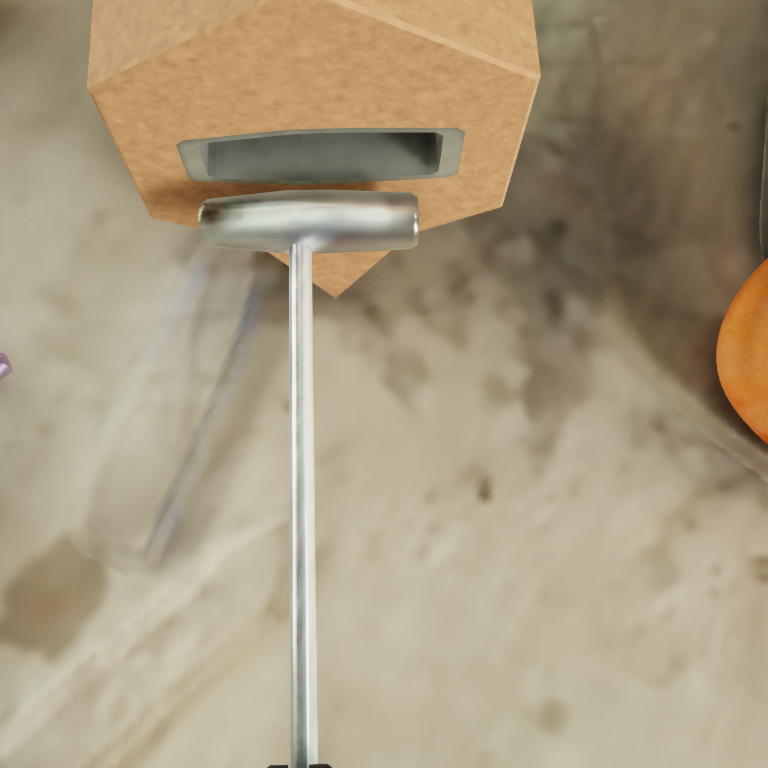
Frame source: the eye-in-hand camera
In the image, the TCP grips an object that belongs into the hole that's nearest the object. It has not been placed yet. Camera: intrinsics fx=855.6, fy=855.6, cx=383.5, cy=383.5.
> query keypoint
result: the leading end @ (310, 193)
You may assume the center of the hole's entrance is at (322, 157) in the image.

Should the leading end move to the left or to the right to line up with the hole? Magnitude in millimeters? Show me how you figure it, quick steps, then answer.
Leading end at (310, 193), hole at (322, 157)
Gap along the axis ≈ 4.5 mm
Pushed straight in, it lands at (309, 171)
Its miss has a component of 13.2 px to the left
Scale that way ≈ 5.62 px/mm
Offset = 13.2 / 5.62 = 2.3 mm
Final answer: Right, 2.3 mm

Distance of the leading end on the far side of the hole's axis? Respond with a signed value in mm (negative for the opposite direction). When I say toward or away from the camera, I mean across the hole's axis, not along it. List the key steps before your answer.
Leading end at (310, 193), hole at (322, 157)
Gap along the axis ≈ 4.5 mm
Pushed straight in, it lands at (309, 171)
Its miss has a component of 13.8 px further from the camera
Scale that way ≈ 3.07 px/mm
Offset = 13.8 / 3.07 = 4.5 mm
Final answer: 4.5

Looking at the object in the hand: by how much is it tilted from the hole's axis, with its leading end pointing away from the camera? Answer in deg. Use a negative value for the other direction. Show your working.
If it were straight, the object would be seen about 60° from end-on
It's seen about 59° from end-on
Its tail end leans 60 - 59 = 1° nearer to the camera, so its leading end points further from the camera
Final answer: 1

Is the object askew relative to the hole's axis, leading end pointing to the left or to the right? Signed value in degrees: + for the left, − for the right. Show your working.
Leading end at (310, 193)
50 mm back along its center line: (314, 466)
If it were straight, that would be at (316, 467)
The difference has a component of 1.3 px to the left
At about 6.22 px/mm, that's 1.3 / 6.22 = 0.2 mm
Its tail end leans asin(0.2 / 50) = 0° that way
Final answer: 0
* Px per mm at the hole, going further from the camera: 3.2
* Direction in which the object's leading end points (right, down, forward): [-0.04, -0.95, 0.31]
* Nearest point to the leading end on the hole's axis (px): (323, 180)
